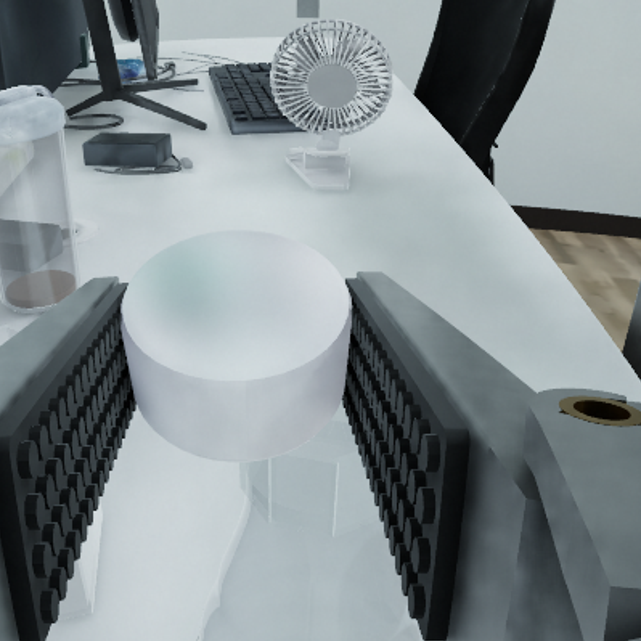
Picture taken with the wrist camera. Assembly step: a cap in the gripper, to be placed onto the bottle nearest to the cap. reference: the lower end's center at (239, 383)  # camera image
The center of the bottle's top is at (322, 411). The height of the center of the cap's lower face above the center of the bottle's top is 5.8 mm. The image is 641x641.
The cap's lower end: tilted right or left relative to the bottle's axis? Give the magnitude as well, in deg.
left, 0.6°
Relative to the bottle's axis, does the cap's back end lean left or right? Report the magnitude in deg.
right, 0.6°
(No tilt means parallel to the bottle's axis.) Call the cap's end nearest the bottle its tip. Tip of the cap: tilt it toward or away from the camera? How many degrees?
Toward, 15.6°
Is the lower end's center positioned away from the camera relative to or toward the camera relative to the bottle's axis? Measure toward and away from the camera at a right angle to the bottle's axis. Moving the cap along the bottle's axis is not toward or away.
toward
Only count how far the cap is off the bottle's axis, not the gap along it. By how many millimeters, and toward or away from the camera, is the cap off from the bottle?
1 mm toward the camera.
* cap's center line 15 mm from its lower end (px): (236, 315)
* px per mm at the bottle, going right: 6.1
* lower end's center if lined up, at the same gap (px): (324, 381)
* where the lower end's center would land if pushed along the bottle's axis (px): (239, 413)
